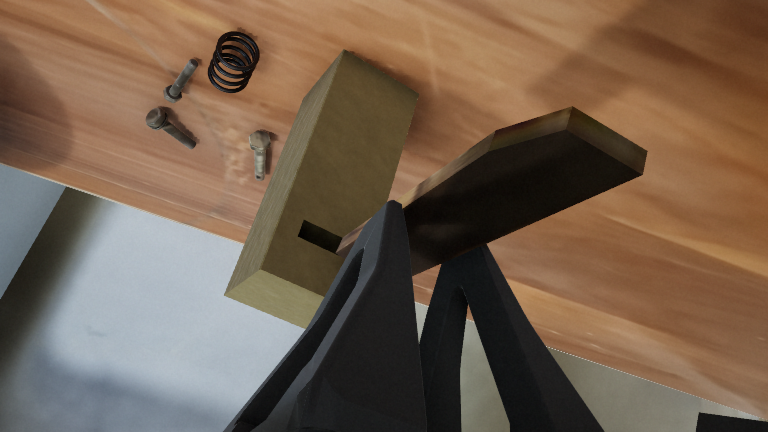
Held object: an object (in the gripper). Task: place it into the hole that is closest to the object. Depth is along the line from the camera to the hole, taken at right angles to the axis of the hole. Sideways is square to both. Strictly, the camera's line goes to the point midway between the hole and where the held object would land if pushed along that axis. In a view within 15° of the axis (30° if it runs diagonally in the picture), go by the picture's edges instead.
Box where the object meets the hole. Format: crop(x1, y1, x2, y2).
crop(200, 100, 530, 430)
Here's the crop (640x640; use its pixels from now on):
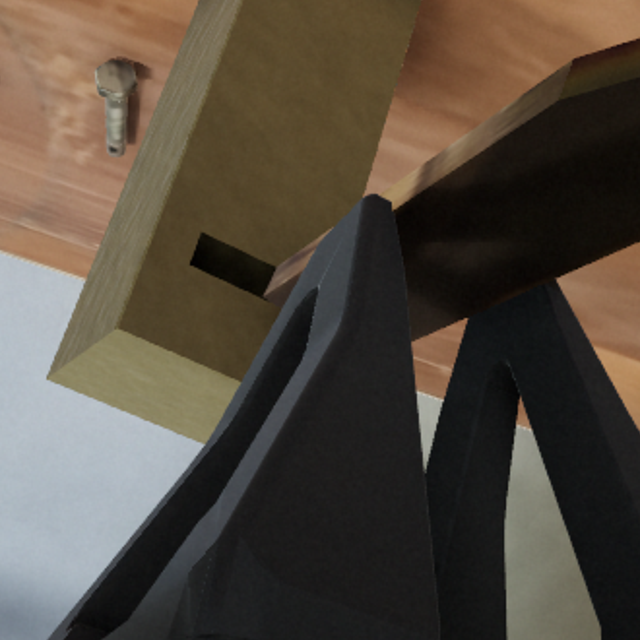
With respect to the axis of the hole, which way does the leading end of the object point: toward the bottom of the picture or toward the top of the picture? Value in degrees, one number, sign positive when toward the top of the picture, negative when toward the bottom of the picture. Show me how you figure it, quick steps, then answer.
Leading end at (321, 315)
50 mm back along its center line: (494, 220)
If it were straight, that would be at (497, 224)
The difference has a component of 5.4 px toward the top of the picture
At about 7.8 px/mm, that's 5.4 / 7.8 = 0.7 mm
Its back end leans asin(0.7 / 50) = 1° that way, so its leading end points toward the bottom of the picture
Answer: -1
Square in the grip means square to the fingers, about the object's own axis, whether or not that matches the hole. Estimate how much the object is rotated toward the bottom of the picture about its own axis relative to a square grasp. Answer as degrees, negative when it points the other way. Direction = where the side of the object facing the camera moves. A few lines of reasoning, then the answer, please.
Across its leading end, its midline runs from (268, 282) to (372, 346)
Square in the fingers, that would run from (265, 289) to (374, 340)
So it's rolled about 7° toward the top of the picture
Answer: -7
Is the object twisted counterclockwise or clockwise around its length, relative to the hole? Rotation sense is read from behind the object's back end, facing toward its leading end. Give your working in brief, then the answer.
Across its leading end, its midline runs from (268, 282) to (372, 346)
Matched to the hole, that would run from (265, 289) to (374, 339)
So it's rolled about 7° clockwise
Answer: Clockwise
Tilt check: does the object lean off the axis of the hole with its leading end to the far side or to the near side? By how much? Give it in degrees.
0 degrees
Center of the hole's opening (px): (250, 273)
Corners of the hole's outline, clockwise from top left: (201, 231), (308, 282), (298, 315), (189, 264)
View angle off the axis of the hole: 29 degrees
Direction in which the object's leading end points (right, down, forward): [-0.47, 0.31, 0.83]
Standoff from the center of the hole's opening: 17.7 mm
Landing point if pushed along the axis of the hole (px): (275, 338)
